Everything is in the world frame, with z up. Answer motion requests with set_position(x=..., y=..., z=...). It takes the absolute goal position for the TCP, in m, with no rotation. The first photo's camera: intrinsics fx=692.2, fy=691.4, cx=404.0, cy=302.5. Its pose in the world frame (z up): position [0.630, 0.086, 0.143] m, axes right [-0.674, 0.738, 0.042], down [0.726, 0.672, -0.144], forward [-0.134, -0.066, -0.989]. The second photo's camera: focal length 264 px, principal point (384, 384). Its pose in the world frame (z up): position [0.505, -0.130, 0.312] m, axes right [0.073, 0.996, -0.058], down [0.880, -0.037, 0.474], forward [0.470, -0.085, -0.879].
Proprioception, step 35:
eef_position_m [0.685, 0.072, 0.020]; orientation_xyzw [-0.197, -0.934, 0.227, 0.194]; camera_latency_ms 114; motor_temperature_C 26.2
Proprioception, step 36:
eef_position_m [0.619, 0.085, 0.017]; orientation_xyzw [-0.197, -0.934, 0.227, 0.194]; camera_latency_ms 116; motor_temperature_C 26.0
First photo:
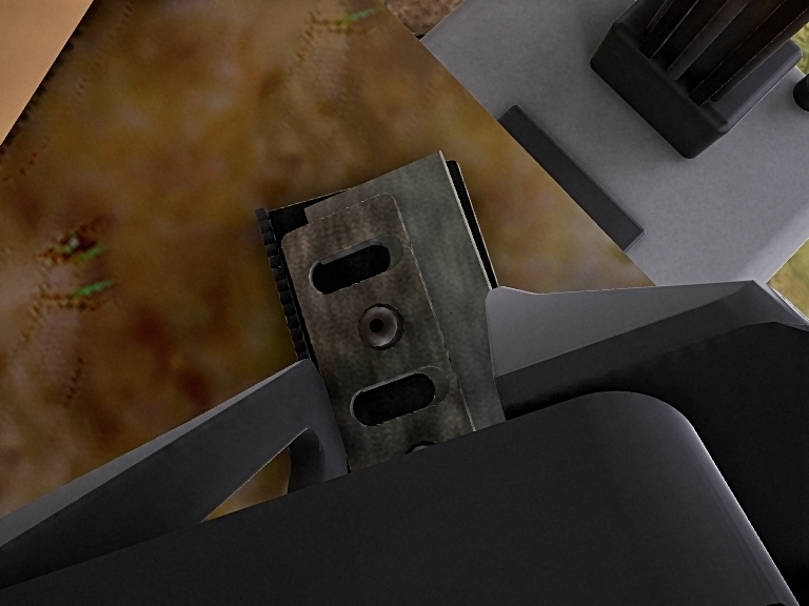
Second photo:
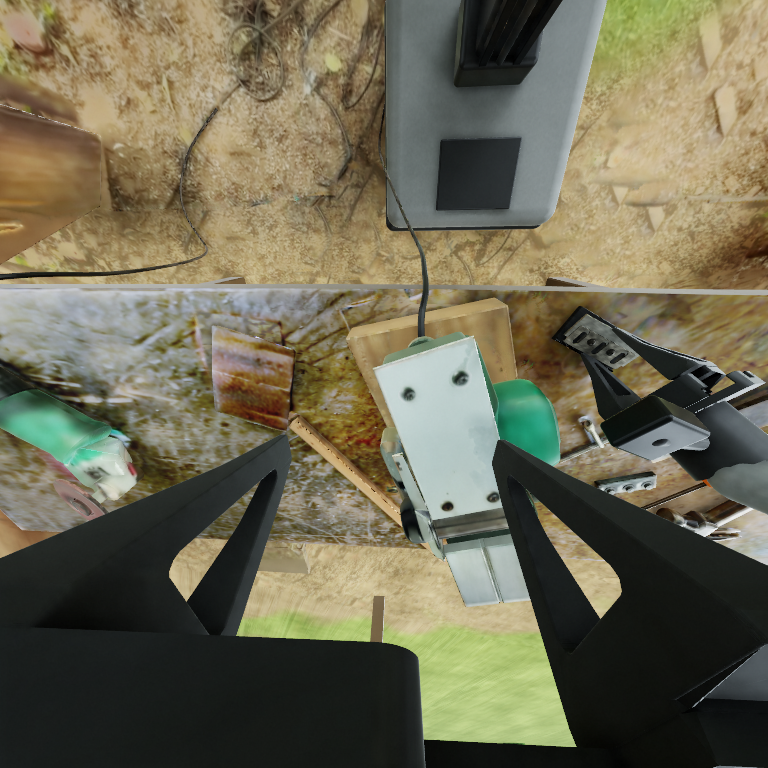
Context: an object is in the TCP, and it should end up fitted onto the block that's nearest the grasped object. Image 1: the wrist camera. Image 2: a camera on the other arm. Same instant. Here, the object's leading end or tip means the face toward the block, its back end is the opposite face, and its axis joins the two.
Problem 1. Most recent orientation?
[-0.197, -0.934, 0.227, 0.194]
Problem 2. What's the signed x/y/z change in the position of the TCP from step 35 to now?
[-0.066, 0.013, -0.003]
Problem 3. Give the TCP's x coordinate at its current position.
0.619 m
